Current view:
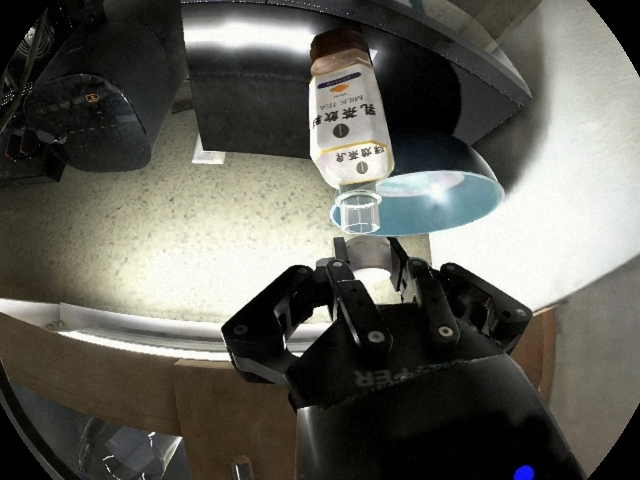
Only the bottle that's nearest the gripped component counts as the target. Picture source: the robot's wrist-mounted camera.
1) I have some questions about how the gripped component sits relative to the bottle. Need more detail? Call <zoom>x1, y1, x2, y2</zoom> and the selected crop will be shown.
<zoom>320, 210, 420, 310</zoom>
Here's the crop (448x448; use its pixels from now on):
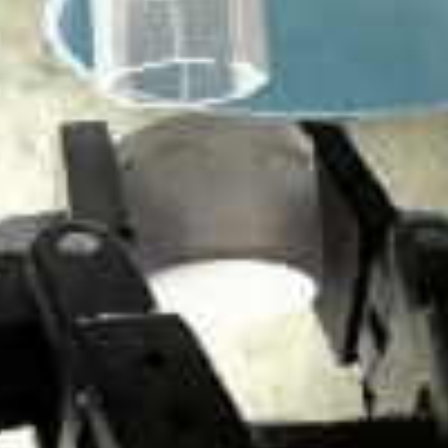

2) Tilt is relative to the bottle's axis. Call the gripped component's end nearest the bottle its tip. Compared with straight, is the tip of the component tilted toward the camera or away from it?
The tip is tilted 12° away from the camera.

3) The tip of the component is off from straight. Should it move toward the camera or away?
toward

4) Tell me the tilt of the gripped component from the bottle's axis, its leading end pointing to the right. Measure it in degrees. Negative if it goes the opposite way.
-1

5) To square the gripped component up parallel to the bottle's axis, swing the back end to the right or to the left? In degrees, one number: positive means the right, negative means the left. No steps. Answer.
-1
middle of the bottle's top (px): (182, 85)
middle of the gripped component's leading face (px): (208, 157)
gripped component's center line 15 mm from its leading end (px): (215, 252)
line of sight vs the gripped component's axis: 66°
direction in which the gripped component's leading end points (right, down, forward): [0.01, -0.90, 0.43]
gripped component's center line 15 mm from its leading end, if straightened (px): (214, 256)
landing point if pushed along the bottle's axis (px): (203, 84)
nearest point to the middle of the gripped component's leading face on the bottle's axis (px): (187, 158)
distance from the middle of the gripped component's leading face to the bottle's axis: 3.3 mm
